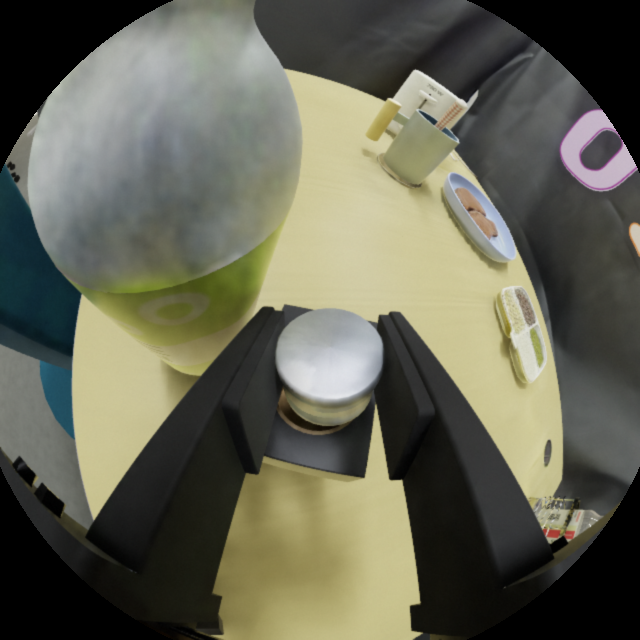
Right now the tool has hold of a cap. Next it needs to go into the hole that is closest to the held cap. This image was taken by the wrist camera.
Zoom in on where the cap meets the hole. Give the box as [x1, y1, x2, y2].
[250, 310, 420, 480]
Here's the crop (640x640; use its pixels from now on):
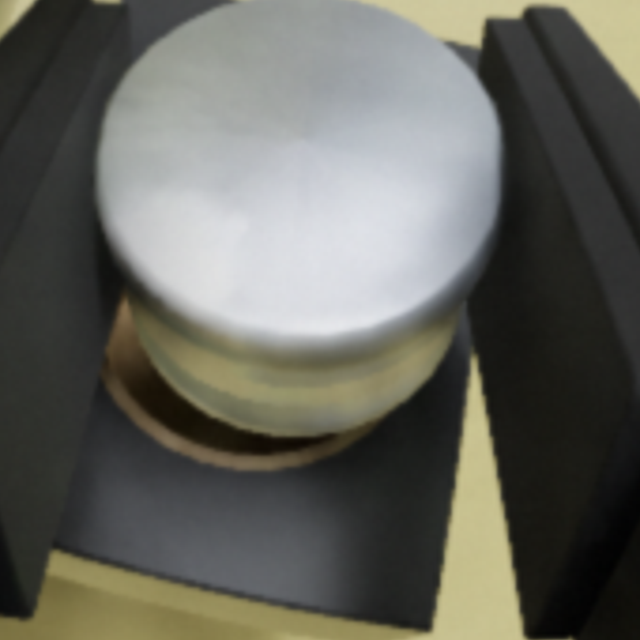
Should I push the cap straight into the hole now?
No. Swing the cap's rear end 3.4° right, pivoting on its leading end. Move the cap 3.4 mm left and 4.0 mm to the far side. Then slide it straight in.
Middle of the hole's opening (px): [255, 305]
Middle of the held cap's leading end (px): [295, 281]
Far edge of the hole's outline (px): [277, 175]
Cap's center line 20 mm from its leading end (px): [302, 159]
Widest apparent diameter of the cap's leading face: 328 px
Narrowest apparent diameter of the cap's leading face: 294 px
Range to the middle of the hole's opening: 9.7 cm
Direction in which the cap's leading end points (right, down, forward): [0.01, 0.64, 0.77]
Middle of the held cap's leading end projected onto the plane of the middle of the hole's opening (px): [282, 345]
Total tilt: 3.5°
